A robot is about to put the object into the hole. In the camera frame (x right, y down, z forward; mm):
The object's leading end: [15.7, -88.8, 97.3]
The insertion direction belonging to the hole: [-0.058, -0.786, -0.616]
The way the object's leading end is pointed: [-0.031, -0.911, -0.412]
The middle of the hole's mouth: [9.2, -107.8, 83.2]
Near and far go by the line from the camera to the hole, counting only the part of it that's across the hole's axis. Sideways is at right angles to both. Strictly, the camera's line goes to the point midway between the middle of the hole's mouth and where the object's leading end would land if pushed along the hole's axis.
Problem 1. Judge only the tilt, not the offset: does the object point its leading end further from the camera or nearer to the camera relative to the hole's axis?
Further
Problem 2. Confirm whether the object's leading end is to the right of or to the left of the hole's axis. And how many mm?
5 mm right
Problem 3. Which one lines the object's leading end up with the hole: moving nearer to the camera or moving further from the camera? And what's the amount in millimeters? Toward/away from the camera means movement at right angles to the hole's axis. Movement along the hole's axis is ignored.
0 mm
